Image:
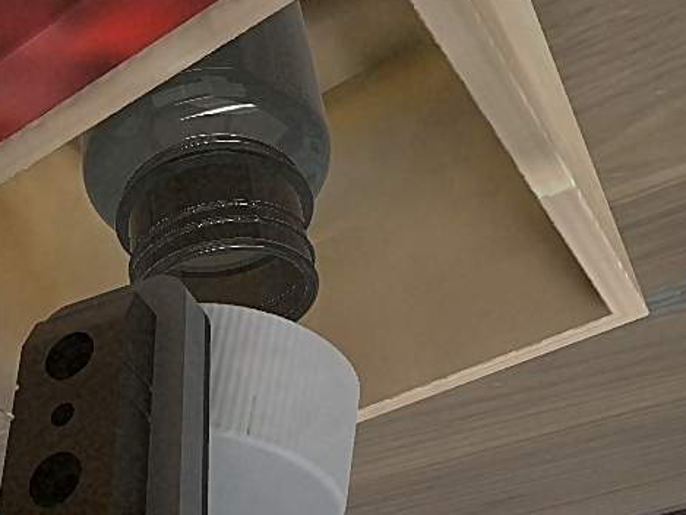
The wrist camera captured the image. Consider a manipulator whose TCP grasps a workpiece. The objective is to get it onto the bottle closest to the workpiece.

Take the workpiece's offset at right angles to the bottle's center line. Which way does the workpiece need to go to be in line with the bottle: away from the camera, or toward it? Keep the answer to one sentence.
It needs to go away from the camera.
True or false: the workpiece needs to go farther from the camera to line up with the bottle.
True
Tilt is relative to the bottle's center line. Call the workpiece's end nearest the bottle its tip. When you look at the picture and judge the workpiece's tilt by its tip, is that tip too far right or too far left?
The tip is too far right.
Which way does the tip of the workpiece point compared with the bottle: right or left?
Right
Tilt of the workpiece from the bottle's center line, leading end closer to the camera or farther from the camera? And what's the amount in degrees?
Farther, 4°
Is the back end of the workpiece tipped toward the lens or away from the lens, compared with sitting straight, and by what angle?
Toward the lens, 4°
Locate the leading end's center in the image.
(230, 377)
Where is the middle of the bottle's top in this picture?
(226, 302)
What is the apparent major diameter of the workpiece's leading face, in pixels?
258 px
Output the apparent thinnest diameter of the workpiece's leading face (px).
131 px
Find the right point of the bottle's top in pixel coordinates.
(321, 288)
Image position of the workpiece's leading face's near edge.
(221, 302)
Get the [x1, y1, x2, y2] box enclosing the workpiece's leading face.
[105, 302, 360, 439]
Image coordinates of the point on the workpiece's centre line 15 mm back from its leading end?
(212, 471)
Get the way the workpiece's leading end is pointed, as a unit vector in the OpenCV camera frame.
[0.18, -0.86, 0.48]
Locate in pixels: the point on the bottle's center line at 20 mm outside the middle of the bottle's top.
(241, 404)
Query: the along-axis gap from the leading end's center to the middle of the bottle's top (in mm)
25 mm
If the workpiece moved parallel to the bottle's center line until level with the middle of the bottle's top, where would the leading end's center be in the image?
(210, 234)
